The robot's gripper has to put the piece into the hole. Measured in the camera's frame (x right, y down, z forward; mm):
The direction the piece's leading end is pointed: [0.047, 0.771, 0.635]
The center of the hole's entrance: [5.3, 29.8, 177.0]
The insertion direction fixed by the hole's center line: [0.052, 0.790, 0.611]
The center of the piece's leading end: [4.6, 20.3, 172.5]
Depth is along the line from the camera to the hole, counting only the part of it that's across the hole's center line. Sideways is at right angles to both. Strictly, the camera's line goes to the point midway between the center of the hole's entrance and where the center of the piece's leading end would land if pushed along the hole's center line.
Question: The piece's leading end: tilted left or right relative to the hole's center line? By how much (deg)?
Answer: 0°
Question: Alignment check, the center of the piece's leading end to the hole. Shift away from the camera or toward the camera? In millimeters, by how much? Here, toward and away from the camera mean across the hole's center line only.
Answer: Toward, 2.3 mm
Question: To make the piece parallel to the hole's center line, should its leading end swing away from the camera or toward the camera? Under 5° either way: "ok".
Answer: ok
